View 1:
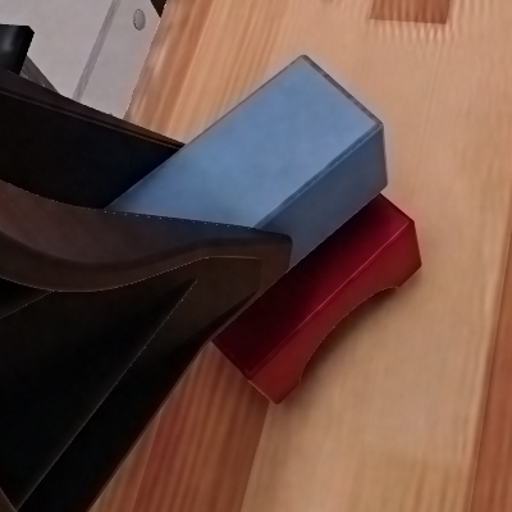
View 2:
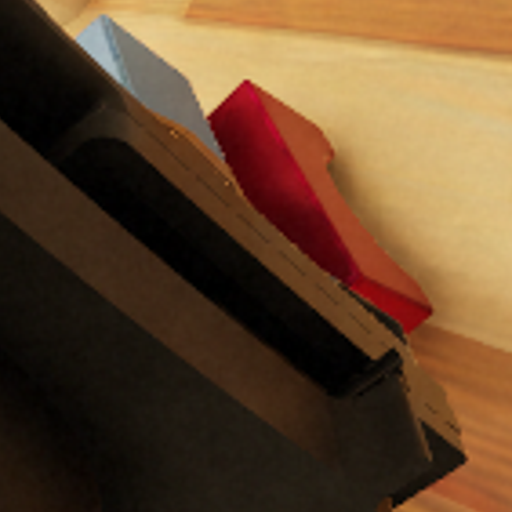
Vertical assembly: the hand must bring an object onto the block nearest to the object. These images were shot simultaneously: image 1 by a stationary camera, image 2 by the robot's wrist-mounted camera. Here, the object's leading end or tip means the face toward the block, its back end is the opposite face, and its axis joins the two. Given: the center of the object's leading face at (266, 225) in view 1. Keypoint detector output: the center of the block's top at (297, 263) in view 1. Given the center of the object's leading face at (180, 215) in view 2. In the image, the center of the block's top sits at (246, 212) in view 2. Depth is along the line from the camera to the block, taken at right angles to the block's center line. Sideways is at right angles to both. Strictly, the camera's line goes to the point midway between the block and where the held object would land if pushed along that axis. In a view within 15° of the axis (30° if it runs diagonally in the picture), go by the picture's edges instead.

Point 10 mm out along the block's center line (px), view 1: (287, 246)
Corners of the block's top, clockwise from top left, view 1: (176, 305), (341, 157), (417, 220), (247, 381)
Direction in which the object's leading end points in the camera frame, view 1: [0.07, 0.36, 0.93]
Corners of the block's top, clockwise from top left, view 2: (154, 161), (245, 73), (363, 276), (247, 372)
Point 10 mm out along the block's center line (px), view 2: (214, 196)
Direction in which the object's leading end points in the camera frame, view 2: [0.60, 0.49, 0.63]
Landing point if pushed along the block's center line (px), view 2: (222, 234)
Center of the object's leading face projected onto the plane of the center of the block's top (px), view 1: (279, 246)

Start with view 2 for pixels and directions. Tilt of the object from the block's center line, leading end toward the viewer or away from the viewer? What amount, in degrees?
Away, 0.4 deg

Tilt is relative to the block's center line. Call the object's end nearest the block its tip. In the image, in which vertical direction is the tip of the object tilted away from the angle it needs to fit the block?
Down

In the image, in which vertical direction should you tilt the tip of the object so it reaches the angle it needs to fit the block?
Up

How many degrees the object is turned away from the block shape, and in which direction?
1.6° clockwise

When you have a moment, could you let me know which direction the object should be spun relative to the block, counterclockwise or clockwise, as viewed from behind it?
Counterclockwise

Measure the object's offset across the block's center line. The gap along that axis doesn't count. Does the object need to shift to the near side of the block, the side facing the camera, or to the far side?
near

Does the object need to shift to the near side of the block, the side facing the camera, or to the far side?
near

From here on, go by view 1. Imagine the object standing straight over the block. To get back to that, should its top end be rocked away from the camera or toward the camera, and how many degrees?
Away from the camera, 3.2 degrees.

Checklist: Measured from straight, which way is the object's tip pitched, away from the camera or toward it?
The tip is pitched 3.2° away from the camera.
